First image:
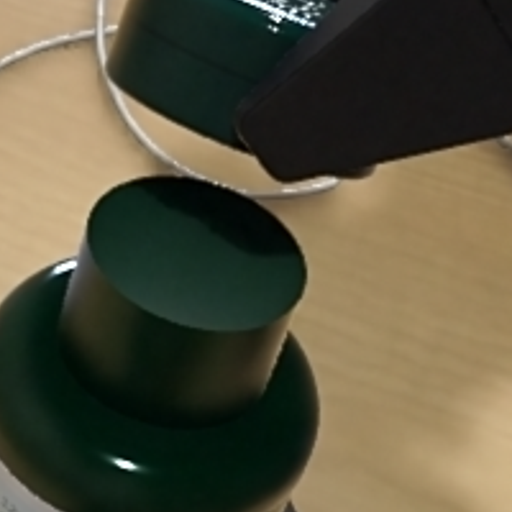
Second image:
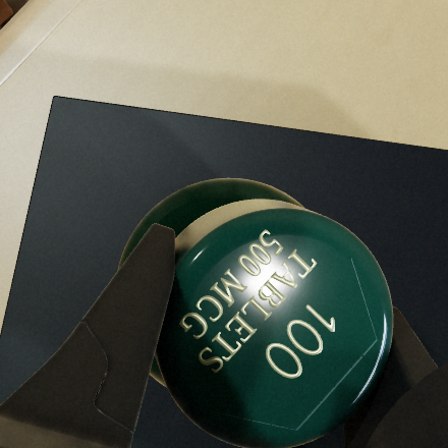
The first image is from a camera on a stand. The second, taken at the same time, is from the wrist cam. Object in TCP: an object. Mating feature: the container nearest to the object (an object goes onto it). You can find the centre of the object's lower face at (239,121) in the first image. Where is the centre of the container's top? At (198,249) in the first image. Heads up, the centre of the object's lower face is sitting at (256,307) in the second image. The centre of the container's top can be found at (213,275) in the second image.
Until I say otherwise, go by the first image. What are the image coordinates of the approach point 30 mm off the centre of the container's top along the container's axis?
(258,76)

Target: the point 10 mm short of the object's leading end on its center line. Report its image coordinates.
(265,53)

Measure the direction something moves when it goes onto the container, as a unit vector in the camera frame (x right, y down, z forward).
[-0.31, 0.71, 0.64]

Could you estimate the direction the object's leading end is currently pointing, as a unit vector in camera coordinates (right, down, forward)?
[-0.37, 0.89, 0.25]

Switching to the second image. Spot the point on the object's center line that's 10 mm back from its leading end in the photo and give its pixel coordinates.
(269,321)

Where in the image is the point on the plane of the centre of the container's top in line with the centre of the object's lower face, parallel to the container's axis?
(261,312)

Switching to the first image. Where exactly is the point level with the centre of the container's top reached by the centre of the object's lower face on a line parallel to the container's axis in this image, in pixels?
(213,197)

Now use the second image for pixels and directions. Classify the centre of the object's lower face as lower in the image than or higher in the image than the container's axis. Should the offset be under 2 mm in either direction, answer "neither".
Lower

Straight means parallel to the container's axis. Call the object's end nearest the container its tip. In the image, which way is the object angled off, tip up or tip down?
Tip up

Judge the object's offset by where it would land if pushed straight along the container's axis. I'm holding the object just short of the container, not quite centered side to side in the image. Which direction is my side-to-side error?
Rightward.

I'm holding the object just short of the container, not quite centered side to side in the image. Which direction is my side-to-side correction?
Leftward.

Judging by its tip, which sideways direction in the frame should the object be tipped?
Right

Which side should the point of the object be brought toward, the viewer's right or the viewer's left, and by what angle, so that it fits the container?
The viewer's right, 17°

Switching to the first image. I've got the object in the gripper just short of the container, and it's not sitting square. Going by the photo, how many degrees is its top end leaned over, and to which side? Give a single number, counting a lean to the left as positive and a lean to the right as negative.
-2°

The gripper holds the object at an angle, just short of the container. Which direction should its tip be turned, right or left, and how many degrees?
Right, 2 degrees

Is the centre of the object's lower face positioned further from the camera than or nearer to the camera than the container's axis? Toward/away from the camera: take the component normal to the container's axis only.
Further

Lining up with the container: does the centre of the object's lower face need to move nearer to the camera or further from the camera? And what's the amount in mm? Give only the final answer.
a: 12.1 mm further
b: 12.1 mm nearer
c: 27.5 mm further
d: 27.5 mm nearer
b
